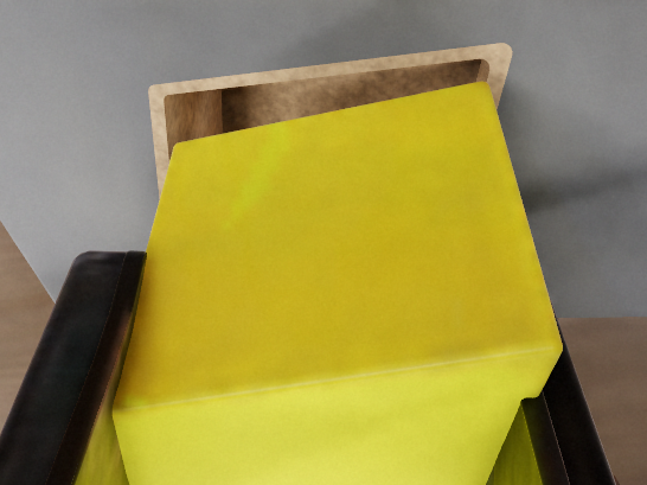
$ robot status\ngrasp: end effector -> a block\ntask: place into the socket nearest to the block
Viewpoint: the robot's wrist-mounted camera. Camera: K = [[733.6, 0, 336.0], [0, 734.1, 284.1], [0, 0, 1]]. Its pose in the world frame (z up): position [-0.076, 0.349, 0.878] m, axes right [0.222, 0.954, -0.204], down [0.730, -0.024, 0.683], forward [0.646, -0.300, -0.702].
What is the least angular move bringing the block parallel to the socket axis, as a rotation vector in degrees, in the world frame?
[11, -4, 0]

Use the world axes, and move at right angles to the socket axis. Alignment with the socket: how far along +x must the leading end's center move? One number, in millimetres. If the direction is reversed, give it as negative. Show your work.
Move right ≈ -1.8 mm, along [0.52, 0.86, 0.00]
Move to the far side ≈ 3.3 mm, along [0.86, -0.52, 0.00]
x: -1.8 × 0.52 + 3.3 × 0.86 = 1.9 mm
=> 1.9

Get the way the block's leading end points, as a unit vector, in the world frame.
[-0.07, -0.19, -0.98]

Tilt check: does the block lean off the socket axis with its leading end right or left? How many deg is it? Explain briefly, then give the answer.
Leading end at [315, 201]
30 mm back along its center line: [310, 383]
If it were straight, that would be at [251, 375]
The difference has a component of 57.5 px right
At about 9.56 px/mm, that's 57.5 / 9.56 = 6.0 mm
Its tail end leans asin(6.0 / 30) = 12° that way, so its leading end points left
=> 12° left

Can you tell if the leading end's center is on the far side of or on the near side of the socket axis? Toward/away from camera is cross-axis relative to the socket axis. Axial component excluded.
Near side

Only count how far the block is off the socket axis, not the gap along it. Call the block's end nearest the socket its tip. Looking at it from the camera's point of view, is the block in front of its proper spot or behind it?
front

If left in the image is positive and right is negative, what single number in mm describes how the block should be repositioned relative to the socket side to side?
+1.8 mm

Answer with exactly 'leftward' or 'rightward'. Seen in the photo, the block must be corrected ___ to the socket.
leftward

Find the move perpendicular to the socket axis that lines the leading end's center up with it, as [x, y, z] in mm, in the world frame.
[1.9, -3.3, 0.0]

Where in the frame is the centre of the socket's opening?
[308, 185]

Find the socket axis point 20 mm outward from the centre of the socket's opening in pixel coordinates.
[270, 281]

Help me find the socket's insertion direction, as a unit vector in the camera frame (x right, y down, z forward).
[0.20, -0.68, 0.70]

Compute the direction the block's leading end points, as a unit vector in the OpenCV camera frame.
[0.00, -0.71, 0.70]

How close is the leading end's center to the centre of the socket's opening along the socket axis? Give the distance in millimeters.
6.7 mm

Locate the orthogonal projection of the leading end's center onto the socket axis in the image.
[296, 214]

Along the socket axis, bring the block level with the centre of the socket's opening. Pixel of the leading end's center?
[326, 173]
